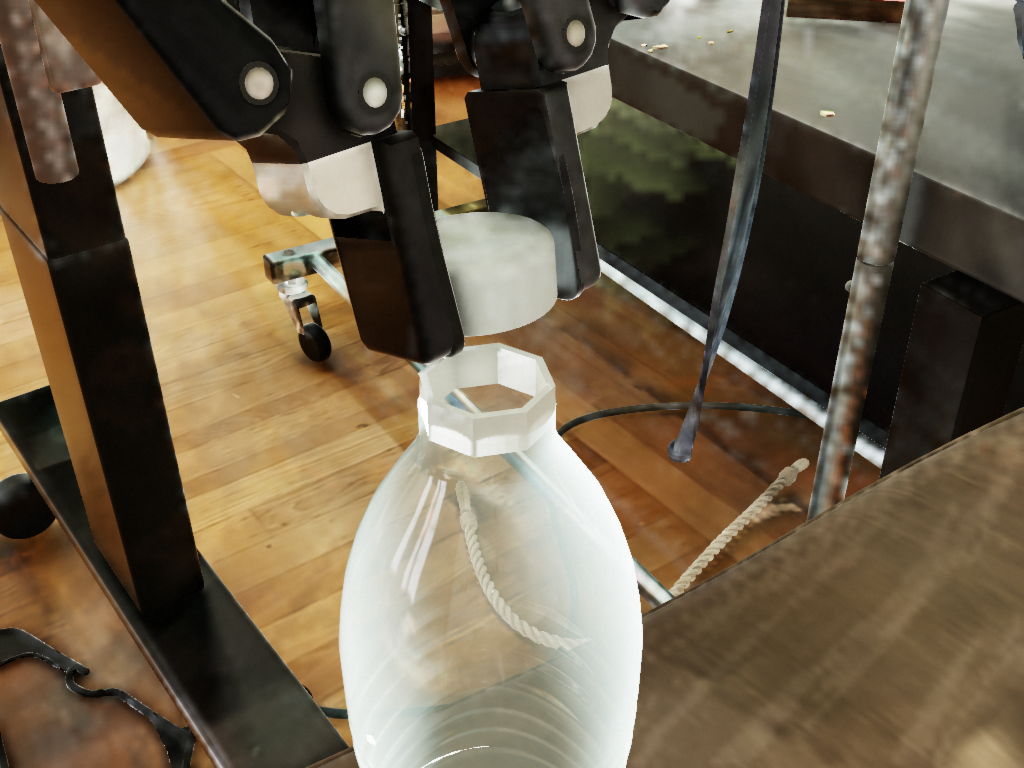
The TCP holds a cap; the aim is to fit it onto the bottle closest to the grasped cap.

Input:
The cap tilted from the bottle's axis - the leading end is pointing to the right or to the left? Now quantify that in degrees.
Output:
Right, 3°
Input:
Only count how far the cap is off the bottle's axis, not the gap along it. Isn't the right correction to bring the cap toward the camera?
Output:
Yes
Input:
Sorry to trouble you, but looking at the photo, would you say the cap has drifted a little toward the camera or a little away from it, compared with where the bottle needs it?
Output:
away
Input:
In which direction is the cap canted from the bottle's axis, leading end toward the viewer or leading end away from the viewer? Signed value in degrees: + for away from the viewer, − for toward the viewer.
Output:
-6
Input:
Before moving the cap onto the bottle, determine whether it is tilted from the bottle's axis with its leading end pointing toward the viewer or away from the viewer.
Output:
Toward
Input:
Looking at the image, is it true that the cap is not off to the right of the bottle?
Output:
Yes
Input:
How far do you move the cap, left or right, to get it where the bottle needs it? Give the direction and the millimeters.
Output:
2 mm right
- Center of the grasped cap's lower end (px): [475, 301]
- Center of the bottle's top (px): [486, 378]
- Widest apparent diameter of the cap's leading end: 165 px
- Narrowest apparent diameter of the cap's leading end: 67 px
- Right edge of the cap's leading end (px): [557, 294]
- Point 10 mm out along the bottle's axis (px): [484, 330]
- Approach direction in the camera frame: [0.01, 0.83, 0.56]
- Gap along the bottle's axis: 11 mm
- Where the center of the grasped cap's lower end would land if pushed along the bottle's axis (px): [477, 350]
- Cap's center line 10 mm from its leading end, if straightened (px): [473, 251]
